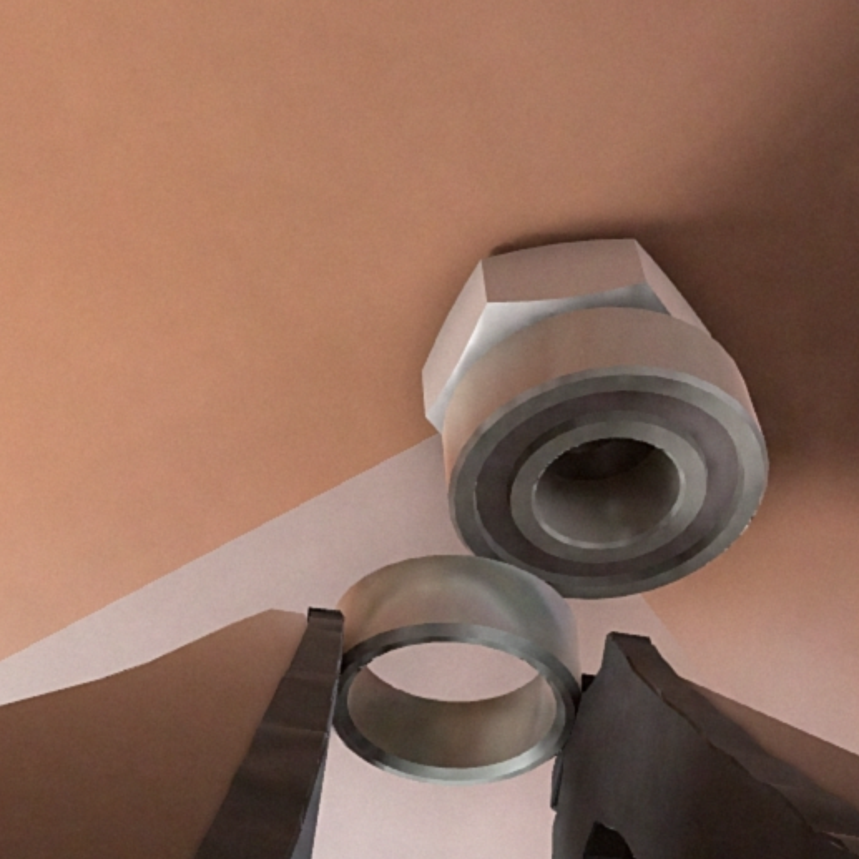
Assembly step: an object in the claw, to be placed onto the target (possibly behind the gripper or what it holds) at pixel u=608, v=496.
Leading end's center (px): (453, 633)
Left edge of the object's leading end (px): (331, 639)
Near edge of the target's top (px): (599, 370)
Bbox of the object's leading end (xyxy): [330, 548, 579, 709]
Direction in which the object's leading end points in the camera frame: [0.07, -0.67, 0.74]
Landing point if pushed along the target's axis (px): (451, 602)
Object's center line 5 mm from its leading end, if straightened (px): (457, 690)
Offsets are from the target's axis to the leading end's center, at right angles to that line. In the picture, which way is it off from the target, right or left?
left
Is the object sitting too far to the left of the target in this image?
Yes
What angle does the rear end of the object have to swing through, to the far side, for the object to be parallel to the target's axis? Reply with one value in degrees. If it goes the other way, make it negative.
-0.8
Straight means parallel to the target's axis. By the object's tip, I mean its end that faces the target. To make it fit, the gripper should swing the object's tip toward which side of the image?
Left
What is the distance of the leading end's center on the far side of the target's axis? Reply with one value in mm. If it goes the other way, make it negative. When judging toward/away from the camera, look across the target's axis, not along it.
9
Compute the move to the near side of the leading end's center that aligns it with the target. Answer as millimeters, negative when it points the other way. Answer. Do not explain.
9
